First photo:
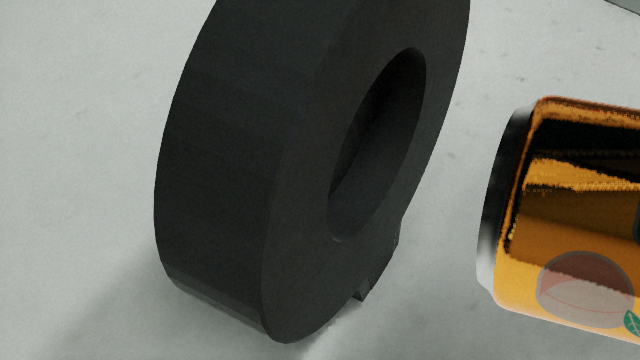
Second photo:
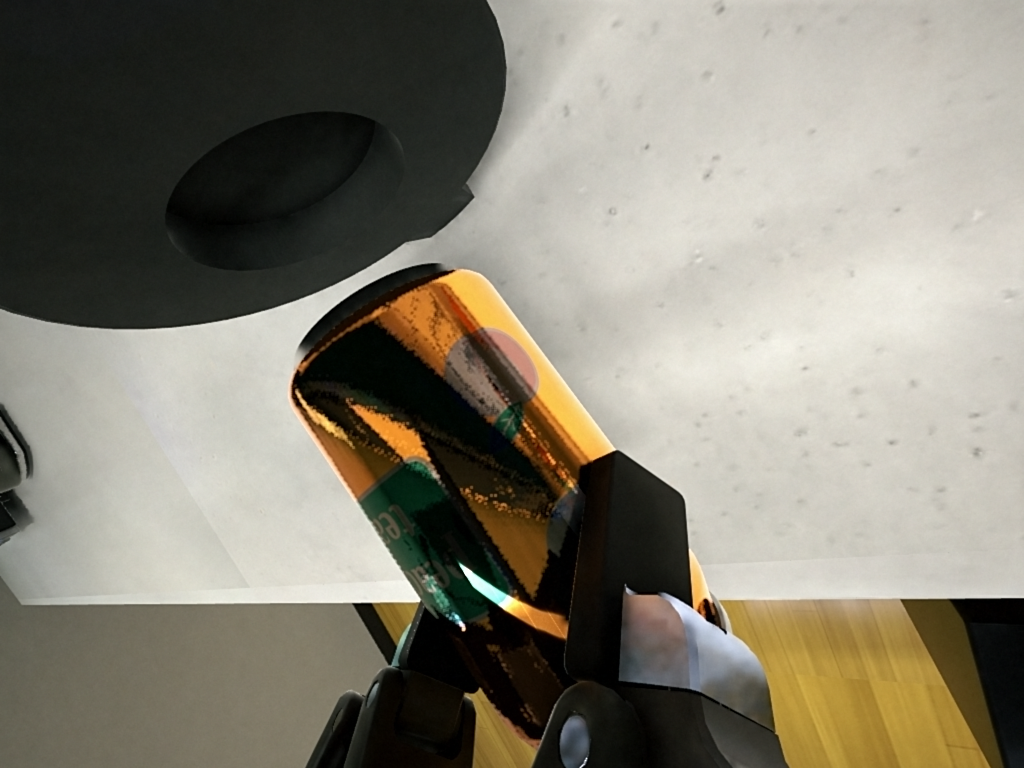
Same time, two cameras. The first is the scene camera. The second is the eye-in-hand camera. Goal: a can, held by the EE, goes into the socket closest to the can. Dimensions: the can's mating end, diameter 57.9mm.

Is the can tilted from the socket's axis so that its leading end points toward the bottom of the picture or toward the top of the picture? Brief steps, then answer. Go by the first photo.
Leading end at (499, 195)
30 mm back along its center line: (615, 221)
If it were straight, that would be at (608, 241)
The difference has a component of 21.0 px toward the top of the picture
At about 3.93 px/mm, that's 21.0 / 3.93 = 5.3 mm
Its back end leans asin(5.3 / 30) = 10° that way, so its leading end points toward the bottom of the picture
So: down

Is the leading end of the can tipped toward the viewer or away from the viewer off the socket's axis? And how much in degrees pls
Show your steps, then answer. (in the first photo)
If it were straight, the can would be seen about 81° from end-on
It's seen about 82° from end-on
Its back end leans 82 - 81 = 1° away from the viewer, so its leading end points toward the viewer
So: 1 deg toward

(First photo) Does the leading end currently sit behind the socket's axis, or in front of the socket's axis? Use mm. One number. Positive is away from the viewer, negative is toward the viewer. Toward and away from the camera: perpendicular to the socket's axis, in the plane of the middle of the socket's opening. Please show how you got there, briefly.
The first photo: leading end at (499, 195), socket at (379, 146)
The second photo: leading end at (384, 325), socket at (303, 205)
Let g be the gap along the axis, d the offset away from the first photo's camera, and s the offset downward in the first photo
s ≈ -0.1 mm
In the first photo it looks 34.7 mm out along the axis: 0.95 g + 0.3 d = 34.7
In the second photo it looks 1.1 mm across the axis (right is positive): 0.97 d - 0.25 s = 1.1
Solving: g = 36.2 mm, d = 1.1 mm
So: 1.1
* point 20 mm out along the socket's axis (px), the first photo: (444, 173)
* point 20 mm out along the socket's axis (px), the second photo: (346, 274)
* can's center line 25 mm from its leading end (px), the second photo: (438, 402)
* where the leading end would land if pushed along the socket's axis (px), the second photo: (307, 204)
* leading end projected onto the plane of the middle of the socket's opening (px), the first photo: (380, 146)
